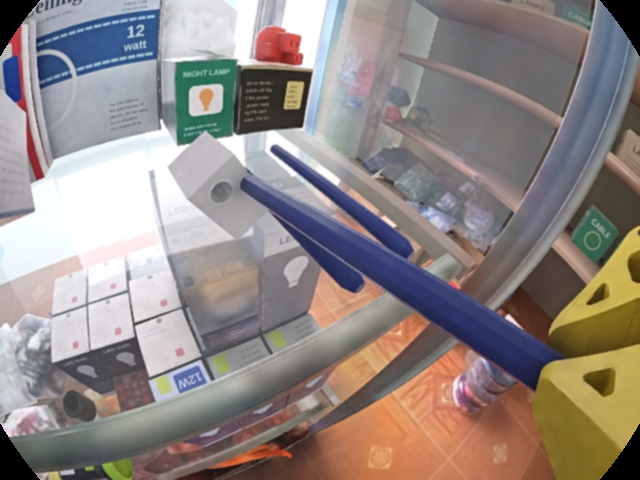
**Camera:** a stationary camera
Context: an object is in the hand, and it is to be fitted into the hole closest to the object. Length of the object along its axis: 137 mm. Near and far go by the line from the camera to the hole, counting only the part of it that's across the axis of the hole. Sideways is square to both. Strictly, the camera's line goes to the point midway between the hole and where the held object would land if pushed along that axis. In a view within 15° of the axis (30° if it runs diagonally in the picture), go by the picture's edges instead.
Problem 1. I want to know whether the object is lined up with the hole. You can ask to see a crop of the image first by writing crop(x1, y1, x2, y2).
crop(200, 150, 300, 250)
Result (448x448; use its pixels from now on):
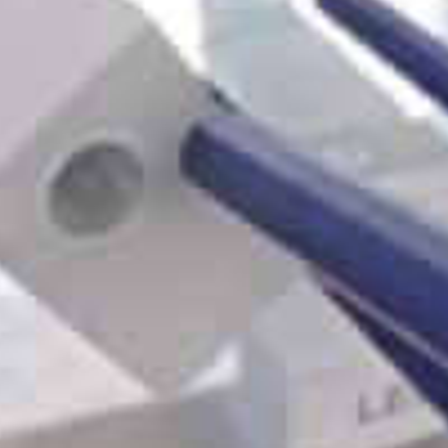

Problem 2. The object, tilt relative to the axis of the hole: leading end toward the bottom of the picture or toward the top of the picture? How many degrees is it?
Down, 6 degrees

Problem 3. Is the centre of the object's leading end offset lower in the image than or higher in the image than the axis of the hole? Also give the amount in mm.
Higher, 9.8 mm

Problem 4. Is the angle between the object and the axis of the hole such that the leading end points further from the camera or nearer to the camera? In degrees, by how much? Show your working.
Leading end at (217, 152)
20 mm back along its center line: (347, 231)
If it were straight, that would be at (343, 265)
The difference has a component of 19.5 px nearer to the camera
At about 8.44 px/mm, that's 19.5 / 8.44 = 2.3 mm
Its tail end leans asin(2.3 / 20) = 7° that way, so its leading end points further from the camera
=> Further, 7 degrees

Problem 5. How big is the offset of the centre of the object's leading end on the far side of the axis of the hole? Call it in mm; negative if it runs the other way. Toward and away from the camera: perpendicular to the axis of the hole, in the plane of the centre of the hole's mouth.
+5.3

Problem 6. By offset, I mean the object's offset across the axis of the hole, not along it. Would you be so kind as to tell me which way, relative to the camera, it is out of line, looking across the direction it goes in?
Away from the camera
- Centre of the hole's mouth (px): (97, 190)
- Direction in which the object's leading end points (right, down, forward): [-0.69, -0.46, 0.56]
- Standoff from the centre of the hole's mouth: 2.0 mm
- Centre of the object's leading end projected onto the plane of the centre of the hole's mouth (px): (207, 142)
